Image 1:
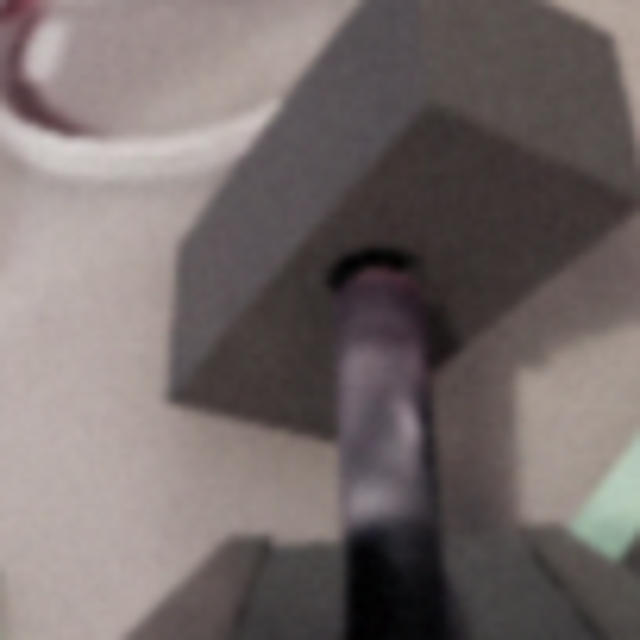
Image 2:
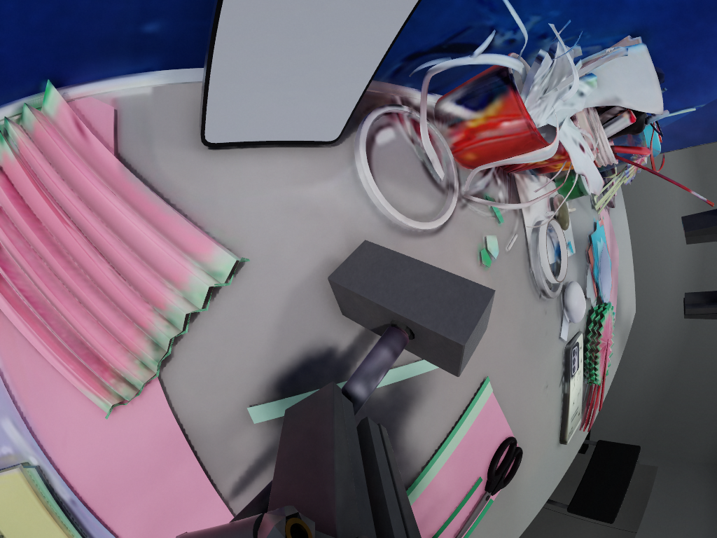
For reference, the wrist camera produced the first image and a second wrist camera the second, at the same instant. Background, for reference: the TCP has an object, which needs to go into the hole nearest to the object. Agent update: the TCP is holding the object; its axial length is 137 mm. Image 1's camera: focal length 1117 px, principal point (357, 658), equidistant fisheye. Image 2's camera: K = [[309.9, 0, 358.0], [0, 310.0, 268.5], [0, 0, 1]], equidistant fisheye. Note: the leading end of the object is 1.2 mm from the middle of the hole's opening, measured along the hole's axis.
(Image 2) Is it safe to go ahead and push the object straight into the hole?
Yes. It's lined up and straight, so guide it straight in.
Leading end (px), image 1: (379, 288)
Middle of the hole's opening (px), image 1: (378, 279)
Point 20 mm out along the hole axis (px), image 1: (383, 418)
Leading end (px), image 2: (400, 332)
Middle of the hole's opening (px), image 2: (402, 330)
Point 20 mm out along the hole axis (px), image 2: (375, 365)
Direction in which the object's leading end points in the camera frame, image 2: [0.60, -0.65, 0.47]
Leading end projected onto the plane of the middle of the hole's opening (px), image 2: (402, 330)
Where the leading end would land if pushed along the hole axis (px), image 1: (379, 280)
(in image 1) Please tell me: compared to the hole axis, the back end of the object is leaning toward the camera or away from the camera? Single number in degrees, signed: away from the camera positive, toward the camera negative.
-1.0
